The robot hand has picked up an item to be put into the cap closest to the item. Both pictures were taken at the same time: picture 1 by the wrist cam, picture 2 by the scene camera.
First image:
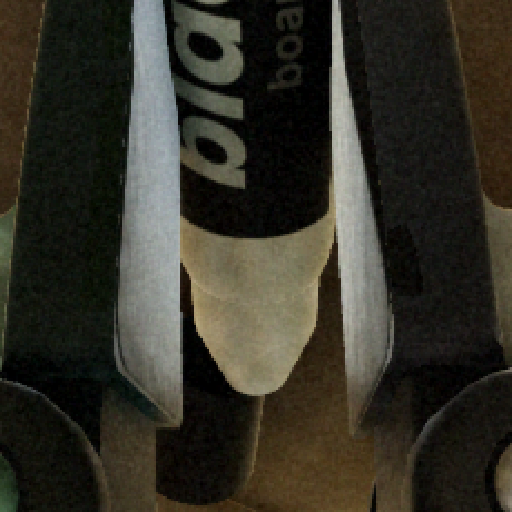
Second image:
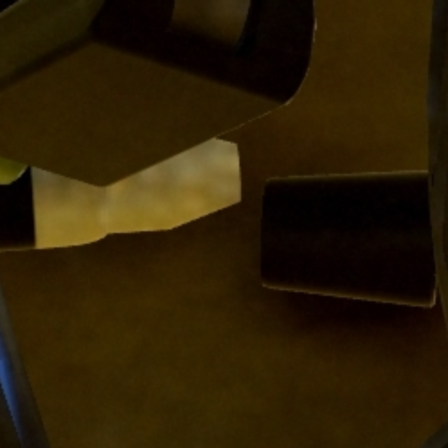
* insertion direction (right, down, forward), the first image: [-0.14, 0.72, 0.68]
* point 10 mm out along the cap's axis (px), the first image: [223, 299]
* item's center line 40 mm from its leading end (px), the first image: [251, 87]
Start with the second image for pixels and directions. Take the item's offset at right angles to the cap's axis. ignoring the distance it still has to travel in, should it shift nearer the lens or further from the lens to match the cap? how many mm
further from the lens, 0.7 mm
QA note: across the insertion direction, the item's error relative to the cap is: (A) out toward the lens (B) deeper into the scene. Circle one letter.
A
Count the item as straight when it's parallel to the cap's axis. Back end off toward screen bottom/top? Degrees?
Toward screen bottom, 6°
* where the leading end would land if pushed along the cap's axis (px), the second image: [268, 173]
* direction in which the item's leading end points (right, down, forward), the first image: [0.03, 0.71, 0.70]
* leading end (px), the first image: [256, 371]
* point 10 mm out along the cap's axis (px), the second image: [194, 229]
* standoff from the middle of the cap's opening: 4.3 mm
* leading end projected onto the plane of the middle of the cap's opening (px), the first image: [250, 392]
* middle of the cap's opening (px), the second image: [266, 232]
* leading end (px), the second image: [238, 172]
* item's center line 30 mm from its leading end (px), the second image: [20, 187]
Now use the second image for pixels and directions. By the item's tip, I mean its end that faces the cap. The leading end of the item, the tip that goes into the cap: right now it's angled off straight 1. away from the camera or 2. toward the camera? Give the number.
1
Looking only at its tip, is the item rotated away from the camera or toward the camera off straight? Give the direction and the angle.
Away from the camera, 8°
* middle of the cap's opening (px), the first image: [213, 353]
